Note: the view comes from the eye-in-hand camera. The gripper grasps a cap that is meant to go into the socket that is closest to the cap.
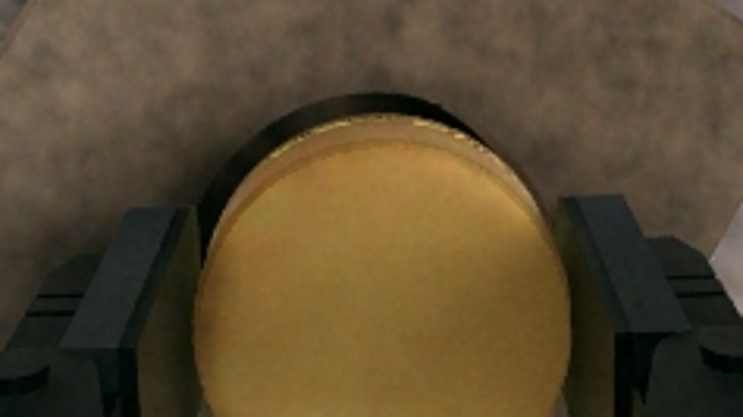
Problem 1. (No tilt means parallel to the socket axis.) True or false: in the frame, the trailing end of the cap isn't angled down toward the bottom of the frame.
False

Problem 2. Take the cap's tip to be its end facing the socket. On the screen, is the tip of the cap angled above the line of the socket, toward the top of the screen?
Yes

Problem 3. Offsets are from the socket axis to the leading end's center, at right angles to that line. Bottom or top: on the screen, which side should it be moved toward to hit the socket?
bottom

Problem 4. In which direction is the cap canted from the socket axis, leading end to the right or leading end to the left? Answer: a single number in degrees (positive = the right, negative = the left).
10

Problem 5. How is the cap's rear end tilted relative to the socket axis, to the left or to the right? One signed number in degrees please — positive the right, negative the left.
-10
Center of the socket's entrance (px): (373, 287)
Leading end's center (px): (381, 287)
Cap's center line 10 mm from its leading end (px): (382, 311)
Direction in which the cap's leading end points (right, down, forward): [-0.04, -0.03, 1.00]
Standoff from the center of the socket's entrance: 4.3 mm
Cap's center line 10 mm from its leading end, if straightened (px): (399, 305)
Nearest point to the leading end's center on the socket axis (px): (380, 295)
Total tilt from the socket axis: 11°
